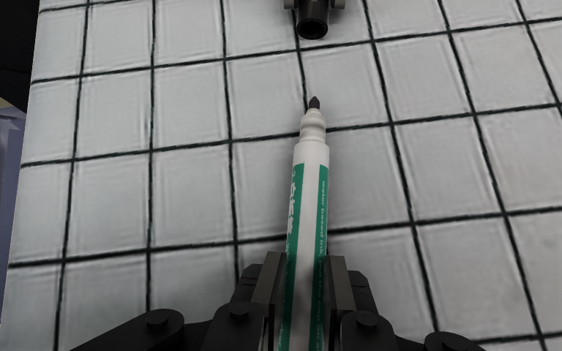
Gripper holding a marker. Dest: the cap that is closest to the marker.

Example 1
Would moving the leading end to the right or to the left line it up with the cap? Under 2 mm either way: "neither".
Left

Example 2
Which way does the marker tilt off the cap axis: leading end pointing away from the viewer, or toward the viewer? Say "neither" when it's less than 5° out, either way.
neither

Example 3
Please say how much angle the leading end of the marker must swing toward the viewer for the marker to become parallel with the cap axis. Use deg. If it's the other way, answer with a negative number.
3

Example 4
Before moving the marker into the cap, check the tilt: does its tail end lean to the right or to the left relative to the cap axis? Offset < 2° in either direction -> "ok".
ok

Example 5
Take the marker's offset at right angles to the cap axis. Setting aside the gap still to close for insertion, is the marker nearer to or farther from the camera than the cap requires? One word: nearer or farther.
nearer

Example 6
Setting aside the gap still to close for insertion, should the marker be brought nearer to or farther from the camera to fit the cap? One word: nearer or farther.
farther

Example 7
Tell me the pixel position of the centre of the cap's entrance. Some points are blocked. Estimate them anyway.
x=312, y=29

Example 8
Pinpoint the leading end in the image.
x=314, y=96

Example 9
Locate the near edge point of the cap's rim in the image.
x=312, y=20

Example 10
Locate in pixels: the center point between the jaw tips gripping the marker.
x=303, y=287

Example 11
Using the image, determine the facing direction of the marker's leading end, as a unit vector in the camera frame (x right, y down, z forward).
[0.08, -0.93, 0.37]

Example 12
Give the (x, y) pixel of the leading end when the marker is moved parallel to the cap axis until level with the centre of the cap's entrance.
x=318, y=25

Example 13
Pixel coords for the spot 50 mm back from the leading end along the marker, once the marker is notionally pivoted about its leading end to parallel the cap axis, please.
x=309, y=204
